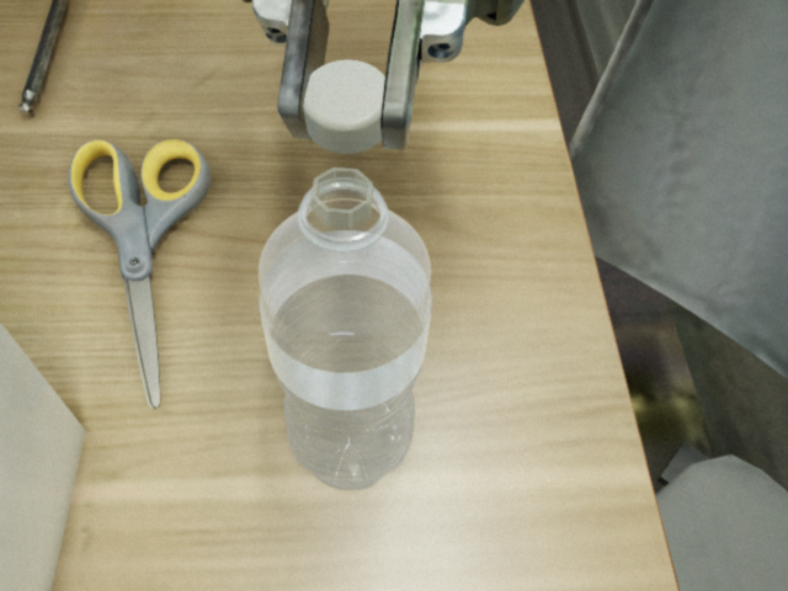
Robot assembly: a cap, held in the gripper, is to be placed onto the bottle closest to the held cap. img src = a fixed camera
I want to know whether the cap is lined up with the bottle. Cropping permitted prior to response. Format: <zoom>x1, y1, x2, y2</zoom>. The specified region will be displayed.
<zoom>240, 40, 440, 240</zoom>
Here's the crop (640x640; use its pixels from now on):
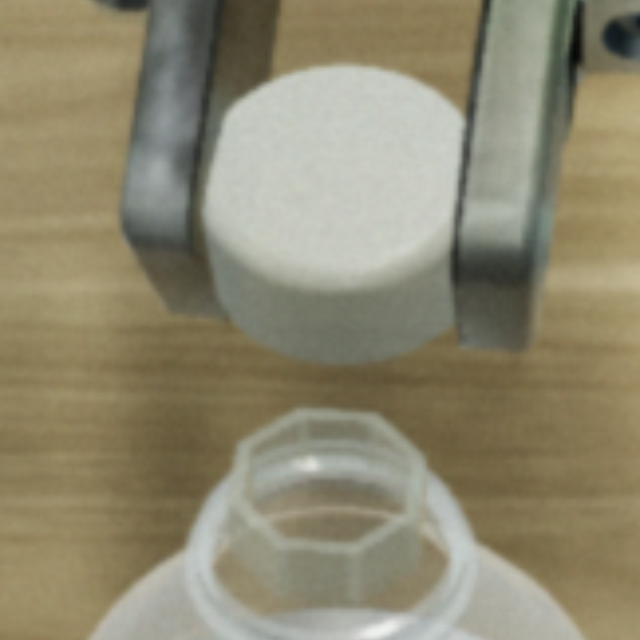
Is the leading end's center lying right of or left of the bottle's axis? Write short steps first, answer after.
Leading end at (347, 252), bottle at (327, 479)
Gap along the axis ≈ 23.8 mm
Pushed straight on, it lands at (351, 434)
Its miss has a component of 24.8 px right
Scale that way ≈ 10.14 px/mm
Offset = 24.8 / 10.14 = 2.4 mm
So: Right
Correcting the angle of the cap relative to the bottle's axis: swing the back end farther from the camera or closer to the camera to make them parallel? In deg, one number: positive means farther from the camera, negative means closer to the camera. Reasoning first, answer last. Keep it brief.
Leading end at (347, 252)
10 mm back along its center line: (339, 177)
If it were straight, that would be at (346, 165)
The difference has a component of 11.0 px closer to the camera
At about 7.61 px/mm, that's 11.0 / 7.61 = 1.4 mm
Its back end leans asin(1.4 / 10) = 8° that way, so its leading end points farther from the camera
So: 8
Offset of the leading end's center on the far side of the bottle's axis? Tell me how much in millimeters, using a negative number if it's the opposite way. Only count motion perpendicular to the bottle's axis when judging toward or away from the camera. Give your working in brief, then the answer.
Leading end at (347, 252), bottle at (327, 479)
Gap along the axis ≈ 23.8 mm
Pushed straight on, it lands at (351, 434)
Its miss has a component of 44.1 px farther from the camera
Scale that way ≈ 7.43 px/mm
Offset = 44.1 / 7.43 = 5.9 mm
So: 5.9
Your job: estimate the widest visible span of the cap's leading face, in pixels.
278 px
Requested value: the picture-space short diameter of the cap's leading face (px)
218 px
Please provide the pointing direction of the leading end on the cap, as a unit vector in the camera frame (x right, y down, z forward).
[0.02, 0.43, 0.90]
